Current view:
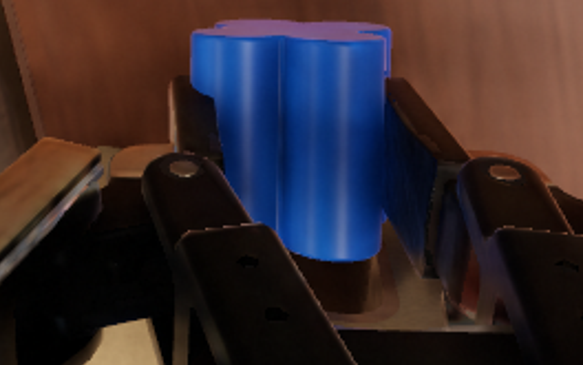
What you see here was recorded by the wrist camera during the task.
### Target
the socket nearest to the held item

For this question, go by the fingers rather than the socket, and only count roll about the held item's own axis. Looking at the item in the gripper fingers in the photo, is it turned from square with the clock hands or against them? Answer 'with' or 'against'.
with
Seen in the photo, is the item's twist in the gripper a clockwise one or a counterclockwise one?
It's a clockwise twist.
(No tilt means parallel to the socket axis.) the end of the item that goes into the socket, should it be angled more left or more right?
left
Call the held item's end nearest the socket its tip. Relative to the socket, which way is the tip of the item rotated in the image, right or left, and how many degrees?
Right, 5 degrees
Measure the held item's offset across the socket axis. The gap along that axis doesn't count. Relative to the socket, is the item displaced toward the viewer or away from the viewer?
Toward the viewer
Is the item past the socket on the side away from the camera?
No
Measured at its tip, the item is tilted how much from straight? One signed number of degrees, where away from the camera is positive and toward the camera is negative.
-8°
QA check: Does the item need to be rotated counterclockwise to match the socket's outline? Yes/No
Yes
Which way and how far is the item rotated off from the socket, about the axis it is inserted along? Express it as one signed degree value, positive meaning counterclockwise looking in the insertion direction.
-11°
